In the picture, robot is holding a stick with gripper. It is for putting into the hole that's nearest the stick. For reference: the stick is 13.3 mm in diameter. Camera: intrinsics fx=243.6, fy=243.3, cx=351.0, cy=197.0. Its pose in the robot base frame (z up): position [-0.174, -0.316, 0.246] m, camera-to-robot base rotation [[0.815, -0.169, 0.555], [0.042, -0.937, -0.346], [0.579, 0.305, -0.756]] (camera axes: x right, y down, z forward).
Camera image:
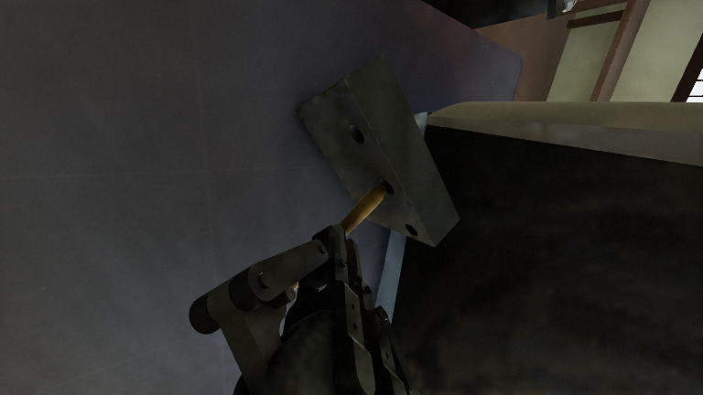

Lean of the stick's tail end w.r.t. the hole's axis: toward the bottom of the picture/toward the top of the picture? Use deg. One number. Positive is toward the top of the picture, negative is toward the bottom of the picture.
-3.8
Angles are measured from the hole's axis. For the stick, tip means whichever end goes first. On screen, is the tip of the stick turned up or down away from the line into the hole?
up
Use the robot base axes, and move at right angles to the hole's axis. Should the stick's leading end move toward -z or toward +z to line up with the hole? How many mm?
1.3 mm +z
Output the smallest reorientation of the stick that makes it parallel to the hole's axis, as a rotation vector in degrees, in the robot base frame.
[2, -3, -2]
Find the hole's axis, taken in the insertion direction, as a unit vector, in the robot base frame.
[0.86, 0.52, 0.00]
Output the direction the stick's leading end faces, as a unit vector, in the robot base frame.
[0.84, 0.54, -0.07]
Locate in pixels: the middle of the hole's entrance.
[386, 187]
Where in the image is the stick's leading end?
[383, 187]
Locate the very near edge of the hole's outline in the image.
[389, 184]
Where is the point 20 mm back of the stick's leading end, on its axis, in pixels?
[368, 203]
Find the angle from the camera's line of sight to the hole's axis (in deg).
65.0
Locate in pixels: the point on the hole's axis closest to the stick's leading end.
[384, 188]
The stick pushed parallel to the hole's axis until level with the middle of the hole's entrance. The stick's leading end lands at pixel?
[385, 185]
